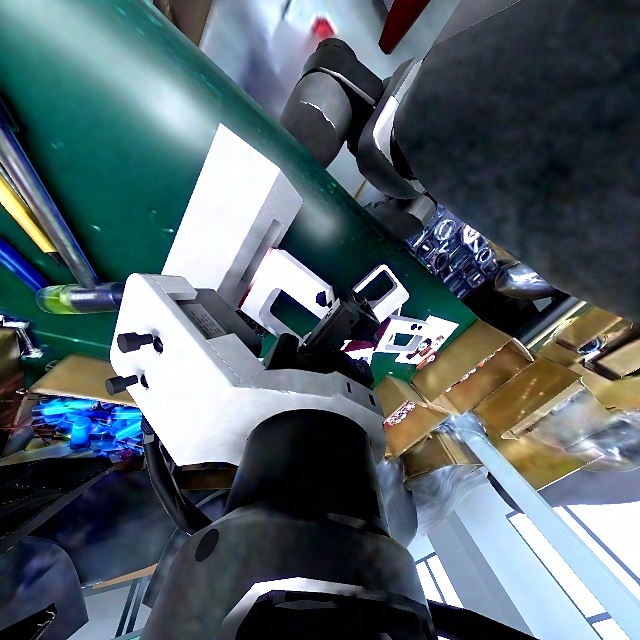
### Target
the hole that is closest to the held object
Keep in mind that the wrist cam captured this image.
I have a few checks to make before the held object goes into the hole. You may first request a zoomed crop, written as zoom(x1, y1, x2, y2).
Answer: zoom(130, 160, 360, 390)
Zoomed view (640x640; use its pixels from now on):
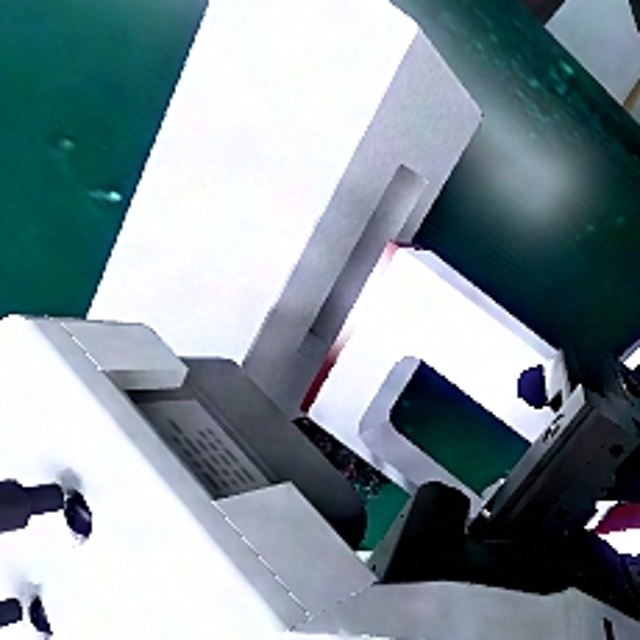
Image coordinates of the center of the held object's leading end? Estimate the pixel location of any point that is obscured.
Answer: (357, 328)
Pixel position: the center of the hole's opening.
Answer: (362, 267)
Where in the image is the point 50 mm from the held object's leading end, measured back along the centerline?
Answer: (475, 421)
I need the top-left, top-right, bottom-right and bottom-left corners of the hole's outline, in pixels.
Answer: (400, 162), (428, 181), (332, 349), (295, 354)
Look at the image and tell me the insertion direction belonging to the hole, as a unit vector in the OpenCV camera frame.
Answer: [-0.79, -0.61, 0.00]
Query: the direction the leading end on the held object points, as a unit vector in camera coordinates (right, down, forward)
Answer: [-0.78, -0.62, 0.01]
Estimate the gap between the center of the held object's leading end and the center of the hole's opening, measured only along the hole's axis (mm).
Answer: 10.2 mm
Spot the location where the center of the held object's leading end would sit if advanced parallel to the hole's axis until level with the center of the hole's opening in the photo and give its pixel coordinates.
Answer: (332, 309)
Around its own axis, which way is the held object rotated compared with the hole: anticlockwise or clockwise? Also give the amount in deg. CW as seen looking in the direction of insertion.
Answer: anticlockwise, 5°
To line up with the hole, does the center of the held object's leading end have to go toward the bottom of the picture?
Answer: no
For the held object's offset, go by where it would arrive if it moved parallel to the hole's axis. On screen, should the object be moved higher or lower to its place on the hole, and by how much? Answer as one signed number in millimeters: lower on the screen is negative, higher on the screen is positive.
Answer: +16.8 mm
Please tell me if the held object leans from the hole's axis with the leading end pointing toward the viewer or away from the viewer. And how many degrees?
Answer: away, 1°
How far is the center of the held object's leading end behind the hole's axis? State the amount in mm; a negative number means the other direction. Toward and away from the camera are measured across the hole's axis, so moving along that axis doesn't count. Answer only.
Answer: 1.2
